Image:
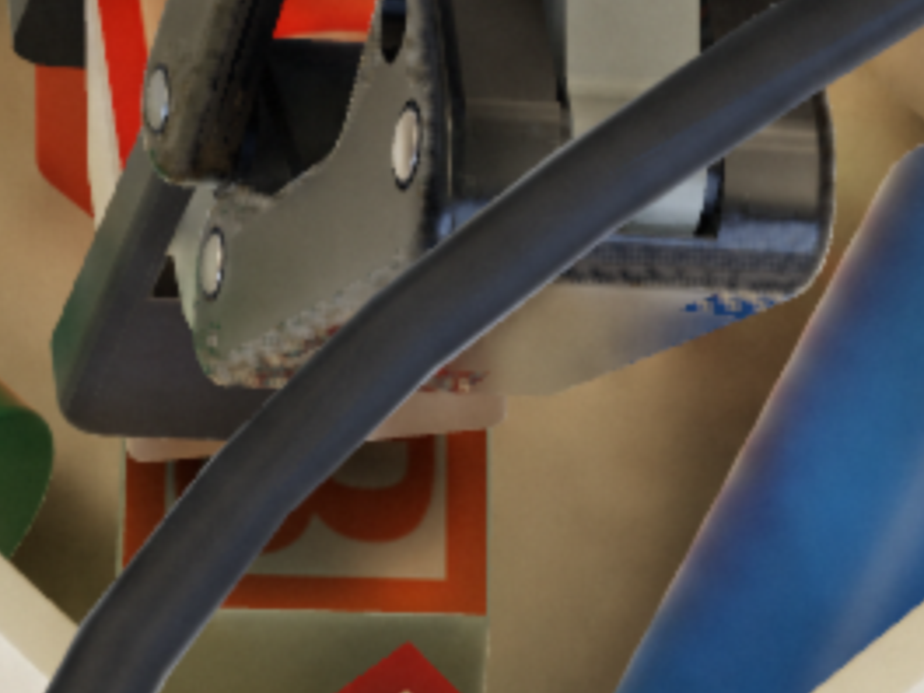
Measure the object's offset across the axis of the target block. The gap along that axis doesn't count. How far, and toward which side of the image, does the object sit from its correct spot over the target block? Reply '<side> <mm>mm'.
left 2mm

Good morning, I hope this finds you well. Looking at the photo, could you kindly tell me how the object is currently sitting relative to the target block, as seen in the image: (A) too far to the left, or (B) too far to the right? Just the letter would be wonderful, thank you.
A

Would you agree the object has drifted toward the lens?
No

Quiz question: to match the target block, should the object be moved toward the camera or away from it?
Toward it

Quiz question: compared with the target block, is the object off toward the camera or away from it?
Away from it

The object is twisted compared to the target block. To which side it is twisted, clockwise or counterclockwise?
Counterclockwise

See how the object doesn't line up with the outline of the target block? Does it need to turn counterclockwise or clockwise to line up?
clockwise

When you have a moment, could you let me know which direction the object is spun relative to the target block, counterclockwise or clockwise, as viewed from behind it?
Counterclockwise
